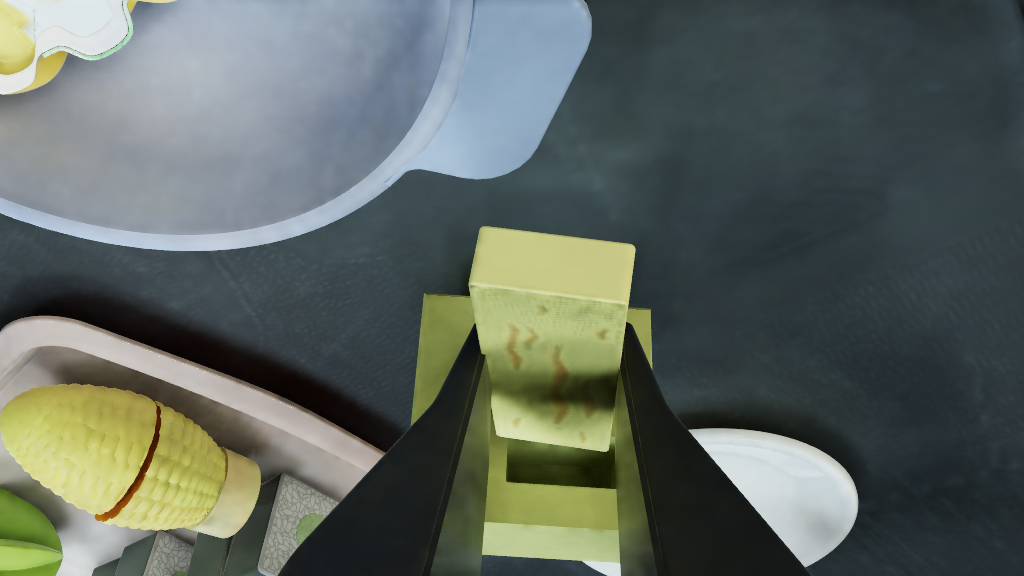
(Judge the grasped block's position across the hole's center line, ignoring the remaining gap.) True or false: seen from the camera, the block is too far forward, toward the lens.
False
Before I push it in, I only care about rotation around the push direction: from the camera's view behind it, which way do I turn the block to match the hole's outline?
Counterclockwise
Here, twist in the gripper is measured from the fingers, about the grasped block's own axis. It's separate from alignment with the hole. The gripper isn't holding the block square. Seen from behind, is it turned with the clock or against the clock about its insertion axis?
It's turned with the clock.
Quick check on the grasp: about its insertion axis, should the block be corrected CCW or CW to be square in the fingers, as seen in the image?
CCW
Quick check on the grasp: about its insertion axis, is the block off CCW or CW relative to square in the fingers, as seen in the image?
CW
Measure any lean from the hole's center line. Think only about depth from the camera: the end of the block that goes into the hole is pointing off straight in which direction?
Away from the camera
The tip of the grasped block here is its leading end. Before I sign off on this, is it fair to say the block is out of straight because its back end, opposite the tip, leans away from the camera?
No
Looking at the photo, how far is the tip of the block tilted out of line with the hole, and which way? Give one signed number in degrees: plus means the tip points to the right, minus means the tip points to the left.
5°
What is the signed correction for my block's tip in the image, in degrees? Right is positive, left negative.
-5°
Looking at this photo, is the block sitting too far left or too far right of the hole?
It's sitting too far left.
